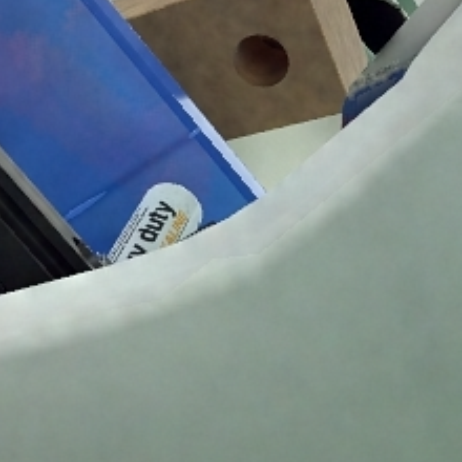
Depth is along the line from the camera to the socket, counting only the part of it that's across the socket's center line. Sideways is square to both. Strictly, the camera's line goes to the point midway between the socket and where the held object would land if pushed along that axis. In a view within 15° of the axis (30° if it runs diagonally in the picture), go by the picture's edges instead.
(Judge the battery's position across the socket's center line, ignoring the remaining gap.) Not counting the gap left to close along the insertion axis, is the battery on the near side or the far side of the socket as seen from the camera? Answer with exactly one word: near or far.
far
